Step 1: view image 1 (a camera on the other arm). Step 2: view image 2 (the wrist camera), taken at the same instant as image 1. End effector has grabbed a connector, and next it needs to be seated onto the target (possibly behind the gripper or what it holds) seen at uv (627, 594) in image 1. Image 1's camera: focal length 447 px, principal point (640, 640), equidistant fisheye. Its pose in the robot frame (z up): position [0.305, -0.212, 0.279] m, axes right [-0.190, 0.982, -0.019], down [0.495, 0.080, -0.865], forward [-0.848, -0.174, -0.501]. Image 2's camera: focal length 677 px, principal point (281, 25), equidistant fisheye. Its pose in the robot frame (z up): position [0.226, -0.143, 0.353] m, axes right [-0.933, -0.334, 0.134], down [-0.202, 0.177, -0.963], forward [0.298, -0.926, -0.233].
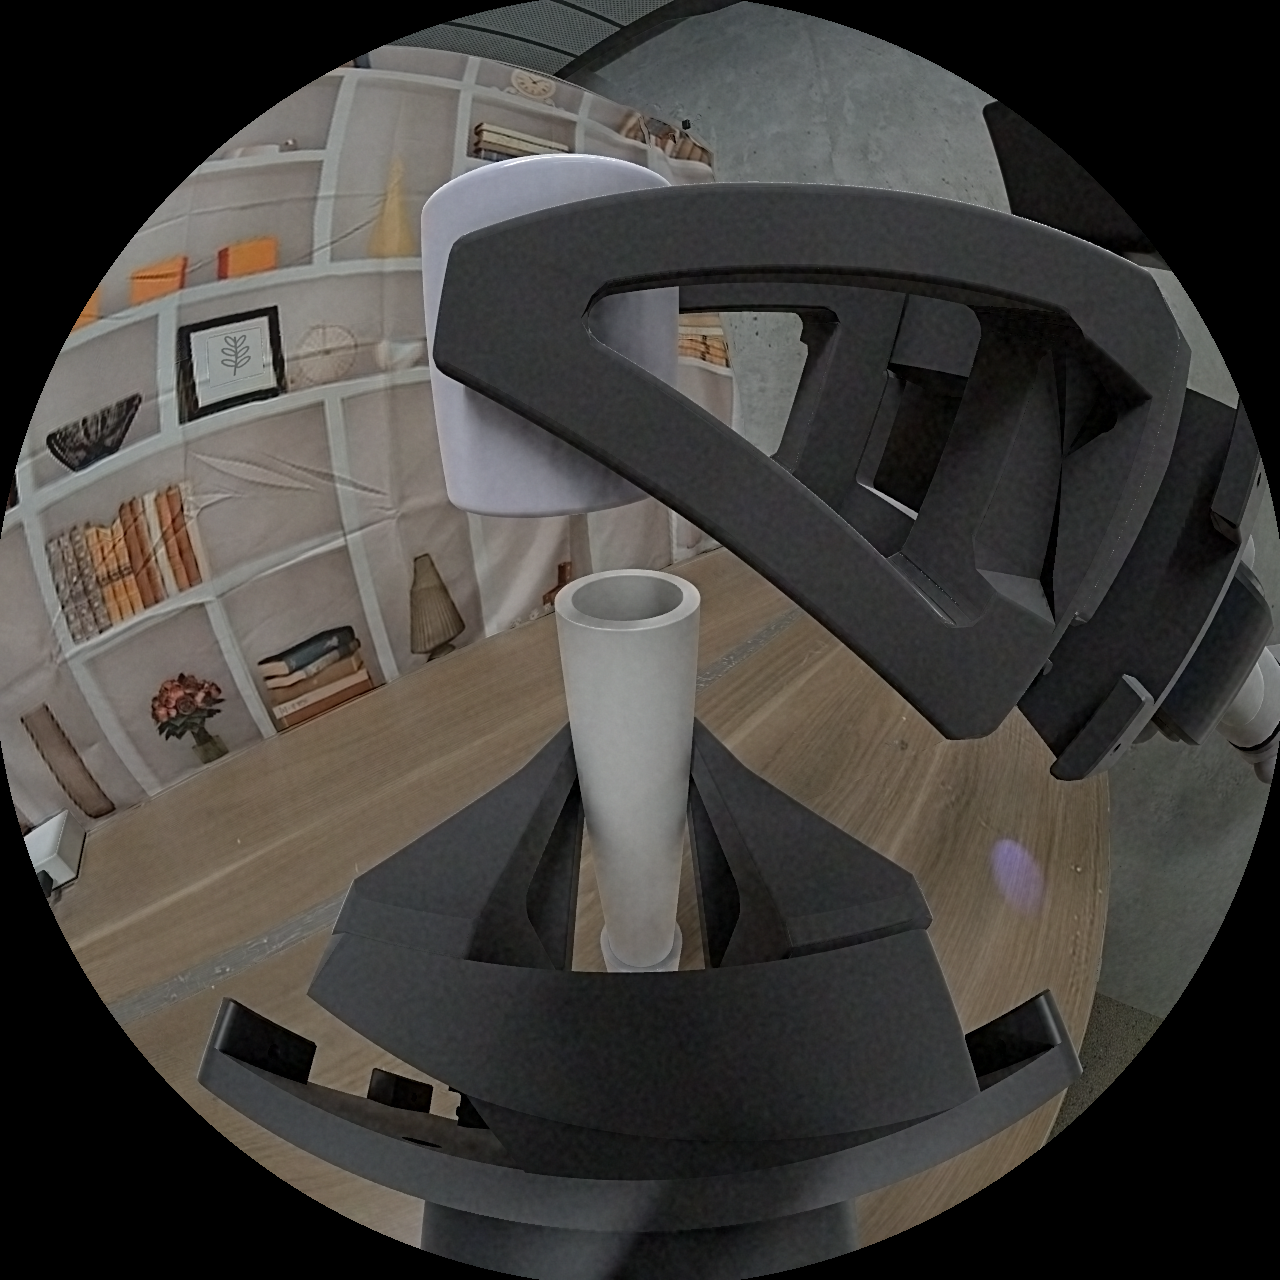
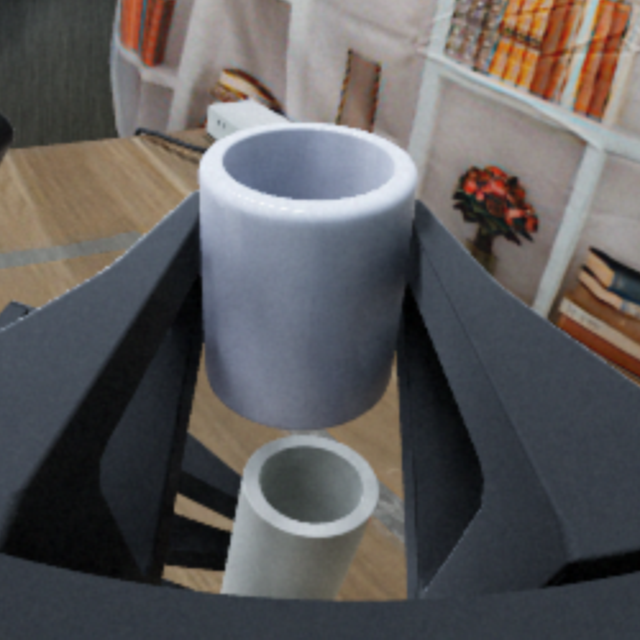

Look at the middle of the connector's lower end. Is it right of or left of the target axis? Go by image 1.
left
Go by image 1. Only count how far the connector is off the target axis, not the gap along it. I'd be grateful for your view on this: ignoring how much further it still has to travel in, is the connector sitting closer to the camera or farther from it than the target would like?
closer
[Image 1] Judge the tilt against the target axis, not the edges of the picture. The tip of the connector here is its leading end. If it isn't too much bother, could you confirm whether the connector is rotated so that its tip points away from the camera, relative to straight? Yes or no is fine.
Yes
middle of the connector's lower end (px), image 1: (561, 480)
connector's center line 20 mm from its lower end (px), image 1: (553, 345)
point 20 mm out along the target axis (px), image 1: (623, 482)
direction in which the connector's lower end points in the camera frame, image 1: [0.01, 0.81, 0.59]
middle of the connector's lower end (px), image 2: (298, 368)
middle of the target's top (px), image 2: (311, 482)
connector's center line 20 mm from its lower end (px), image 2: (303, 280)
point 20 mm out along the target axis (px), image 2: (330, 414)
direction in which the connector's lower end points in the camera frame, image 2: [-0.03, 0.97, 0.23]
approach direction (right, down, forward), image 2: [-0.13, 0.96, 0.23]
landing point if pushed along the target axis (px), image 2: (281, 444)
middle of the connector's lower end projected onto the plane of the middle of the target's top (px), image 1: (573, 613)
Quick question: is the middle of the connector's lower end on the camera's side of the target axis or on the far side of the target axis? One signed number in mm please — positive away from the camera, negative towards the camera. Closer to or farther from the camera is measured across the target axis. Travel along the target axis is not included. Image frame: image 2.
8.4
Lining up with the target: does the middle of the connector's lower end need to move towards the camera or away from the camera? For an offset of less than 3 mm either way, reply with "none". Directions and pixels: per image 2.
towards
